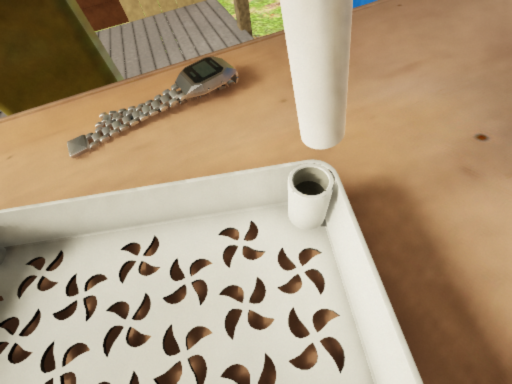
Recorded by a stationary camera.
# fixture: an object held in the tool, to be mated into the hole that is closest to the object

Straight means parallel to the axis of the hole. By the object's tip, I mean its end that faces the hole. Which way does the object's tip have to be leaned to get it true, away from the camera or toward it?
Toward
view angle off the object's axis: 45°
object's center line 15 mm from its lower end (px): (320, 87)
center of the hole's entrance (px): (310, 179)
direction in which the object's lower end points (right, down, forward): [0.27, 0.52, 0.81]
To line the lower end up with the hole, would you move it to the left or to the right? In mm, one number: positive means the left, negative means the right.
1.4
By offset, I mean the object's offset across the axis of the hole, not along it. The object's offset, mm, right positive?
1.4 mm
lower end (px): (322, 134)
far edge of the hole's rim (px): (313, 166)
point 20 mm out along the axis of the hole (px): (316, 137)
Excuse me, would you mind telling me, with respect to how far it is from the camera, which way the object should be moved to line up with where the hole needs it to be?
Nearer the camera
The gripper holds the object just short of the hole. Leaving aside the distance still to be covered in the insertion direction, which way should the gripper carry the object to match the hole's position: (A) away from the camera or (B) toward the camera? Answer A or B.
B
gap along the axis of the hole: 18.9 mm
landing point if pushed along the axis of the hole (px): (315, 174)
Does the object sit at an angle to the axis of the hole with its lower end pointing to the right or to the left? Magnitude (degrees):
8° right
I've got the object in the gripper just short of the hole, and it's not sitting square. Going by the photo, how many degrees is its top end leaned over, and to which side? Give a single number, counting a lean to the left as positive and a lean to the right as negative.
8°
